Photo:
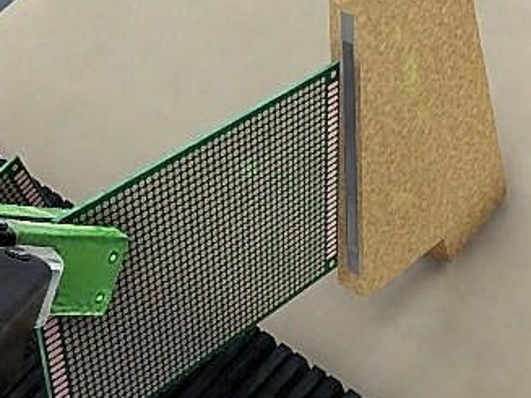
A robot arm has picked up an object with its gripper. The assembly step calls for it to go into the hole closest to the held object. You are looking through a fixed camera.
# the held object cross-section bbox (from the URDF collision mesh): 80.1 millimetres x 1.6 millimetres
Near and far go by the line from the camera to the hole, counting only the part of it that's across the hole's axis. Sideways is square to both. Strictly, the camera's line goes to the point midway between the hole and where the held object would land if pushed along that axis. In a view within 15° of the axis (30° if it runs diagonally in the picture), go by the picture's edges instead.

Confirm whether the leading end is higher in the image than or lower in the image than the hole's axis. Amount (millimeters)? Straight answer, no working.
1.9 mm lower

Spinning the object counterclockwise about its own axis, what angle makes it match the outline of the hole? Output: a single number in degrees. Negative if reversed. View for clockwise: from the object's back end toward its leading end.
0

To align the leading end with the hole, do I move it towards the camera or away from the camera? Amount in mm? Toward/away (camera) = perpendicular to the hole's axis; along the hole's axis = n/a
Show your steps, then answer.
Leading end at [337, 168], hole at [350, 153]
Gap along the axis ≈ 5.4 mm
Pushed straight in, it lands at [348, 161]
Its miss has a component of 6.4 px away from the camera
Scale that way ≈ 1.89 px/mm
Offset = 6.4 / 1.89 = 3.4 mm
So: 3.4 mm towards

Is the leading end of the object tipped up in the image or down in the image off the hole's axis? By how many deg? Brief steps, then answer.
Leading end at [337, 168]
50 mm back along its center line: [229, 238]
If it were straight, that would be at [227, 242]
The difference has a component of 2.7 px up in the image
At about 3.34 px/mm, that's 2.7 / 3.34 = 0.8 mm
Its back end leans asin(0.8 / 50) = 1° that way, so its leading end points down in the image
So: 1° down

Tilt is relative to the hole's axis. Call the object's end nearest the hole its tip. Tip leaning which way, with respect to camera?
Away from the camera.

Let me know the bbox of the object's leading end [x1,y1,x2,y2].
[334, 59, 340, 266]

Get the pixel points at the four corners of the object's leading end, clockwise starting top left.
[336, 59], [340, 61], [338, 266], [334, 264]

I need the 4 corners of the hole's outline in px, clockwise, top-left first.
[342, 40], [353, 44], [357, 253], [347, 248]

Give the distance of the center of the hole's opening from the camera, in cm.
36.9 cm
